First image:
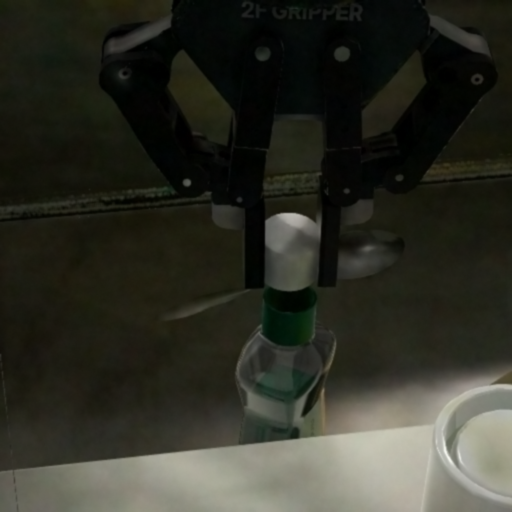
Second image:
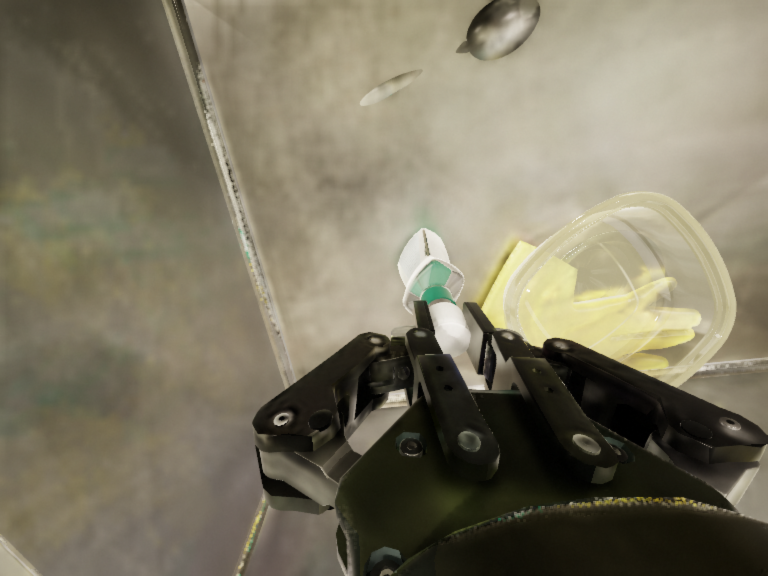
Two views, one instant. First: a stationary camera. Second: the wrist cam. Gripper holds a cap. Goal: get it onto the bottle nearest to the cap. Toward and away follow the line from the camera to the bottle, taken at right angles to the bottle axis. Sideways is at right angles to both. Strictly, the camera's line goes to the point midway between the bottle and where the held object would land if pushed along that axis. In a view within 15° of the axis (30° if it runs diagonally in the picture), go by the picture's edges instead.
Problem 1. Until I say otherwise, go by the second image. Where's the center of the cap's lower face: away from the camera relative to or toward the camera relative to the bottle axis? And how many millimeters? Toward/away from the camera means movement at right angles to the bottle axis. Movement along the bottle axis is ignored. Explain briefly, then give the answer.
The second image: leading end at (442, 319), bottle at (440, 312)
The first image: leading end at (287, 268), bottle at (289, 296)
Let g be the gap along the axis, d the offset away from the second image's camera, and s the offset to the right in the second image
s ≈ -0.5 mm
In the second image it looks 4.0 mm out along the axis: 0.49 g + 0.87 d = 4.0
In the first image it looks 10.3 mm out along the axis: 0.75 g - 0.58 d + 0.3 s = 10.3
Solving: g = 12.2 mm, d = -2.3 mm
Answer: 2.3 mm toward
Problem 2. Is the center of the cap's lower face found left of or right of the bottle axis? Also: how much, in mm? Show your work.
Leading end at (442, 319), bottle at (440, 312)
Gap along the axis ≈ 12.2 mm
Pushed straight on, it lands at (438, 309)
Its miss has a component of 0.9 px left
Scale that way ≈ 1.73 px/mm
Offset = 0.9 / 1.73 = 0.5 mm
Answer: 0.5 mm left
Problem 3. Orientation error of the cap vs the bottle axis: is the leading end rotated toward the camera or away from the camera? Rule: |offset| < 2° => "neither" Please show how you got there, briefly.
Leading end at (442, 319)
10 mm back along its center line: (445, 331)
If it were straight, that would be at (445, 329)
The difference has a component of 1.8 px away from the camera
At about 1.66 px/mm, that's 1.8 / 1.66 = 1.1 mm
Its back end leans asin(1.1 / 10) = 6° that way, so its leading end points toward the camera
Answer: toward
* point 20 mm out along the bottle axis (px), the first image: (292, 255)
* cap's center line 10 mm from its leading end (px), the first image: (289, 250)
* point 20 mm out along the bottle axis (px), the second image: (447, 330)
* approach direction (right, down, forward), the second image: [0.00, -0.39, 0.92]
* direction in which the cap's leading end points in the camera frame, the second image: [0.00, -0.49, 0.87]
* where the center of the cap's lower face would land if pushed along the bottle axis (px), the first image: (286, 293)
